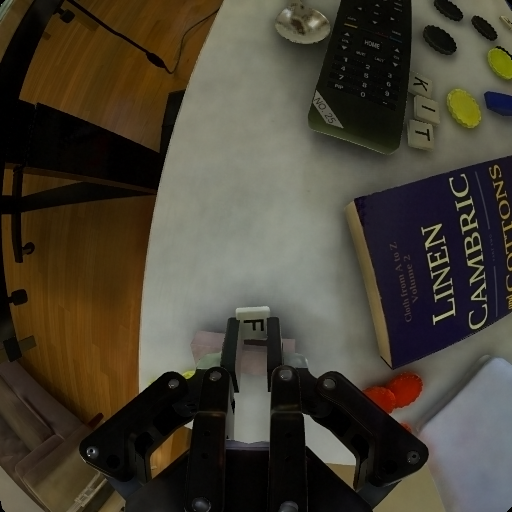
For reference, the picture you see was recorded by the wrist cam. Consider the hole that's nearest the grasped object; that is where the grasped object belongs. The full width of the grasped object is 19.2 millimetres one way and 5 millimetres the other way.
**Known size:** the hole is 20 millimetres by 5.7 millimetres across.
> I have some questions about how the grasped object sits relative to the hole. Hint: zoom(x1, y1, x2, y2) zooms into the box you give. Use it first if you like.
zoom(210, 290, 310, 390)
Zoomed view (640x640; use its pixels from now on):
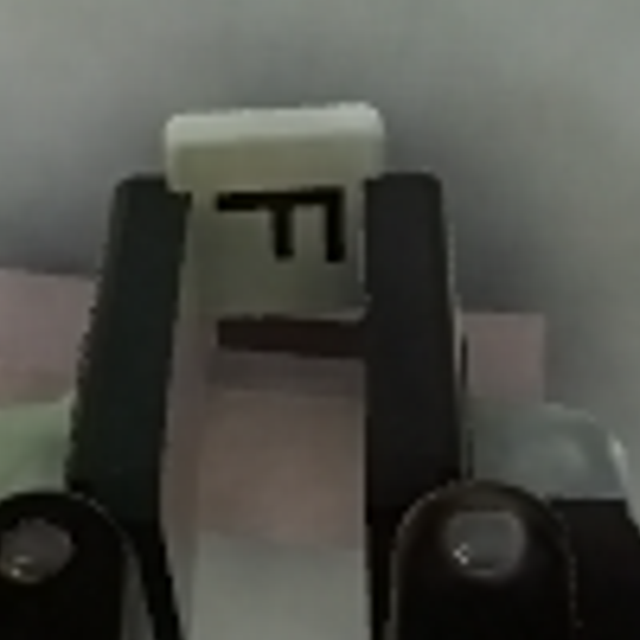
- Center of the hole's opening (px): (307, 337)
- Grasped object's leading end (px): (280, 305)
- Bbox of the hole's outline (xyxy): [202, 309, 411, 364]
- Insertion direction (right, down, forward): [0.03, 0.93, 0.37]
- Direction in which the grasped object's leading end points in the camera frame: [0.03, 0.97, 0.23]
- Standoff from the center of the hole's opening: 9.4 mm
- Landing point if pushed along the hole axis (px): (284, 378)
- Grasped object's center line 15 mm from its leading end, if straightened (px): (274, 175)
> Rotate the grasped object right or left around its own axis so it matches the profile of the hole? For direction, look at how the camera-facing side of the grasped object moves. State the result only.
Left
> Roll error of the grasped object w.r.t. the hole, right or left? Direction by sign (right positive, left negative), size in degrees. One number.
14
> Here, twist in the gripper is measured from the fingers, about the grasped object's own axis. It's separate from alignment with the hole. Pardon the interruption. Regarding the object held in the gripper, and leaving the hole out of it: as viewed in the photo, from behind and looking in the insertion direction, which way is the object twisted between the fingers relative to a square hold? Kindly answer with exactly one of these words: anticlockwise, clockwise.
anticlockwise
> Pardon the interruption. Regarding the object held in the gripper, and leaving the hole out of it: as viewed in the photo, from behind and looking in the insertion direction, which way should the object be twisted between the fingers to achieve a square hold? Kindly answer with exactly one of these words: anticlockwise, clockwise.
clockwise
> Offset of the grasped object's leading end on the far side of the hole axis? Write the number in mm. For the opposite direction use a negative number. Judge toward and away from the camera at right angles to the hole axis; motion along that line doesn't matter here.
-5.9
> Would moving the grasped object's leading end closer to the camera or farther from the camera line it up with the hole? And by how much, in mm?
Farther, 5.9 mm
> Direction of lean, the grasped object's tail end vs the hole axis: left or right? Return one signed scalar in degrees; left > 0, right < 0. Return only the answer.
-1
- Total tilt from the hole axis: 8 deg
